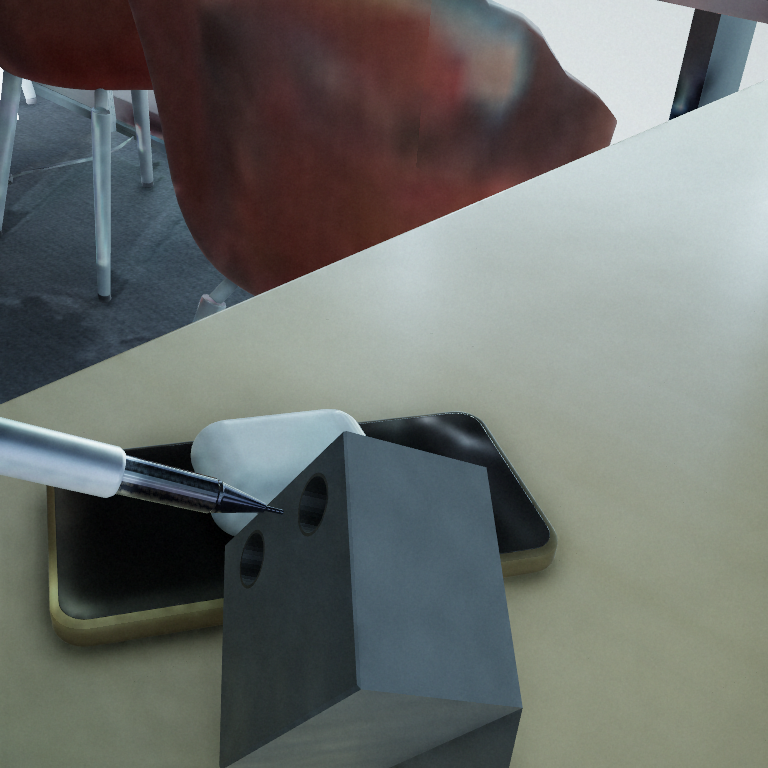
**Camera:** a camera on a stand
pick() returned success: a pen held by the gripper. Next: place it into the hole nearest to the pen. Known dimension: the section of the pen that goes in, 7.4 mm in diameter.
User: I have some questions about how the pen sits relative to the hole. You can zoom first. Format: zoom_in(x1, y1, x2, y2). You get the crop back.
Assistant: zoom_in(110, 360, 380, 630)
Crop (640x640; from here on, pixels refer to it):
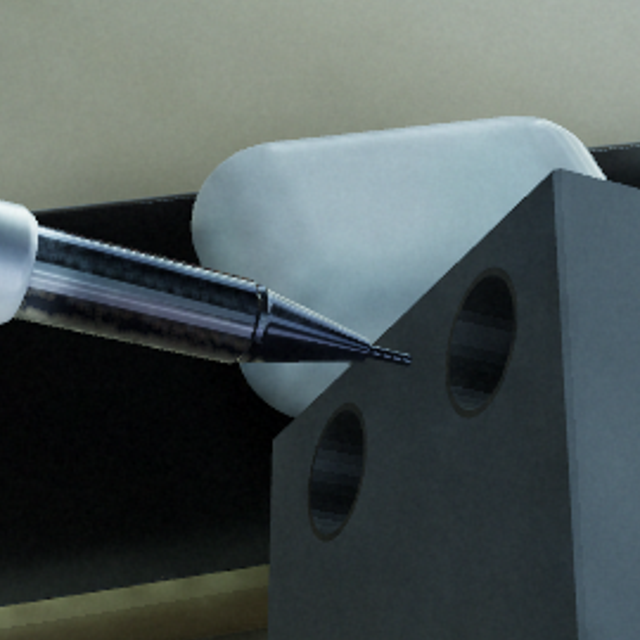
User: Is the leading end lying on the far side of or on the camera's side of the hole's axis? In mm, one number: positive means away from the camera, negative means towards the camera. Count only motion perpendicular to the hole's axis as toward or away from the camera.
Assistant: 8.1
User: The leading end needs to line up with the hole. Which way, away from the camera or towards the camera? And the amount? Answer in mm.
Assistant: Towards, 8.1 mm
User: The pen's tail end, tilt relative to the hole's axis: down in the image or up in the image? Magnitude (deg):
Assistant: Up, 1°
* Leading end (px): [408, 360]
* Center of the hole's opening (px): [480, 342]
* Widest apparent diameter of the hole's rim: 138 px
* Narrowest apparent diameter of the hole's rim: 59 px
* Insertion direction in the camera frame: [0.85, 0.25, 0.47]
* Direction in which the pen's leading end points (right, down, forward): [0.83, 0.27, 0.48]
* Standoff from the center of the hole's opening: 2.4 mm
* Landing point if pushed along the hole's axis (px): [433, 365]
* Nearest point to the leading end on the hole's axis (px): [455, 336]
